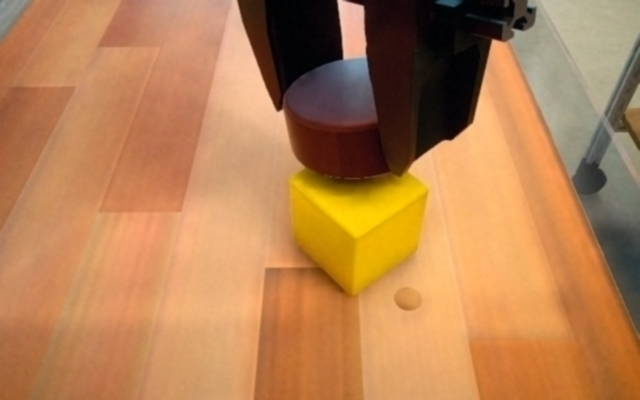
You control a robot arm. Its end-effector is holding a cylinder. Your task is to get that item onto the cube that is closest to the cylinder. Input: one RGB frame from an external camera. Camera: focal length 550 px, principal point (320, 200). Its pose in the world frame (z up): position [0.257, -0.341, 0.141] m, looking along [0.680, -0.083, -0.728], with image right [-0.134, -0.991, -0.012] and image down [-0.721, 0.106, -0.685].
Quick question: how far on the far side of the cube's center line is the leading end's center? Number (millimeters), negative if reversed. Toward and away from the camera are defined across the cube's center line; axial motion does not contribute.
12.6

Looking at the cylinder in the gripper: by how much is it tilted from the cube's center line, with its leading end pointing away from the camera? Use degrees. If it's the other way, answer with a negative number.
-7

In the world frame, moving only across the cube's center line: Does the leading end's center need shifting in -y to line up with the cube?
No

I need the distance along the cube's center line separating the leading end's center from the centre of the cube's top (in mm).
5.5

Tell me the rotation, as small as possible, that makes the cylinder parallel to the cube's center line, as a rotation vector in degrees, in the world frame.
[6, -9, 0]

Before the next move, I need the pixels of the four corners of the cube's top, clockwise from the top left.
(287, 176), (361, 135), (431, 186), (354, 237)

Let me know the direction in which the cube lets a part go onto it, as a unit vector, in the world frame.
[0.00, 0.00, -1.00]

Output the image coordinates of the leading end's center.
(362, 138)

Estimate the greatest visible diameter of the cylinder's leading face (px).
143

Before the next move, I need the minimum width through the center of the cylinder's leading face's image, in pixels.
77

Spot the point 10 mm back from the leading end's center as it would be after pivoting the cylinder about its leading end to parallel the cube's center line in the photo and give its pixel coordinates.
(363, 111)

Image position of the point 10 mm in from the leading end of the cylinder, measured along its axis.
(358, 108)

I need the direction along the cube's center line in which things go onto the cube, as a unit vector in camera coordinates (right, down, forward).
[0.01, 0.69, 0.73]

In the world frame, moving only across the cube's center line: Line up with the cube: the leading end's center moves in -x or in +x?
-x

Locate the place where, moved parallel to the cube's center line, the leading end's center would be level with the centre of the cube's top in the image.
(361, 152)

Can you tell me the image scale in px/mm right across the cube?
3.5

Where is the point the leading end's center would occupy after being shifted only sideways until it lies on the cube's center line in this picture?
(359, 167)

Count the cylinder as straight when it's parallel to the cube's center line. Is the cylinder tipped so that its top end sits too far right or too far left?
left

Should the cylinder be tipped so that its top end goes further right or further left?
right

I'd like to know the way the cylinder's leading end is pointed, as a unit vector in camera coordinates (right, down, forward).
[0.14, 0.77, 0.62]

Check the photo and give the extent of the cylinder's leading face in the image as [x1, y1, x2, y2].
[292, 103, 434, 181]

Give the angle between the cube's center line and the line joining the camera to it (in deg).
45

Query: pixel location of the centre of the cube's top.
(358, 181)
